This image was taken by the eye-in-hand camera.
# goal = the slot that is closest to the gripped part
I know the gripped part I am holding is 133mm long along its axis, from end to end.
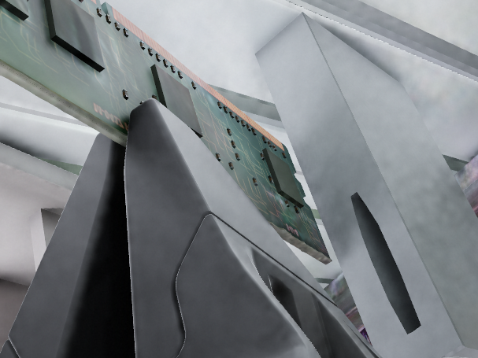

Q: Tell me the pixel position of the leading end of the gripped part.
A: [305, 202]
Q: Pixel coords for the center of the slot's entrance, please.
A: [381, 258]
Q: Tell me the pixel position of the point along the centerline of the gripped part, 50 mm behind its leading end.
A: [160, 101]
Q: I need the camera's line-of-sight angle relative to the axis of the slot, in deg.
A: 34 degrees
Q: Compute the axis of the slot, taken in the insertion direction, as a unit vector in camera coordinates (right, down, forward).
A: [0.61, 0.32, 0.73]
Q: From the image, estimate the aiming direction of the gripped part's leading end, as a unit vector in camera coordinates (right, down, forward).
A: [0.48, 0.41, 0.78]
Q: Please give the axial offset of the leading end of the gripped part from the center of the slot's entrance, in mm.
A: 3.4 mm
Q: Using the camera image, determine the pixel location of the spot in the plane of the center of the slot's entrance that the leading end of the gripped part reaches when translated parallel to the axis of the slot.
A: [314, 206]
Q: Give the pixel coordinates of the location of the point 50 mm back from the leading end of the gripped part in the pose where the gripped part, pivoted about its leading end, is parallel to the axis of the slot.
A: [124, 126]
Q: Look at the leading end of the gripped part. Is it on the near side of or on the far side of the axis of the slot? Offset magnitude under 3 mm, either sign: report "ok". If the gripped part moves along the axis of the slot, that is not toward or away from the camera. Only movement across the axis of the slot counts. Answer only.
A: far side
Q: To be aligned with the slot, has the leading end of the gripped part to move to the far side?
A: no
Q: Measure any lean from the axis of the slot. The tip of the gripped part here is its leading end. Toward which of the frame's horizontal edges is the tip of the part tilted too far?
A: Toward the bottom edge
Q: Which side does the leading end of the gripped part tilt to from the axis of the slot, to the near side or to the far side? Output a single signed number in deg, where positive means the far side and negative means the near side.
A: 7
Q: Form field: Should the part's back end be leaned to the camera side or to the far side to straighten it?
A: The back end should be leaned 7° to the far side.
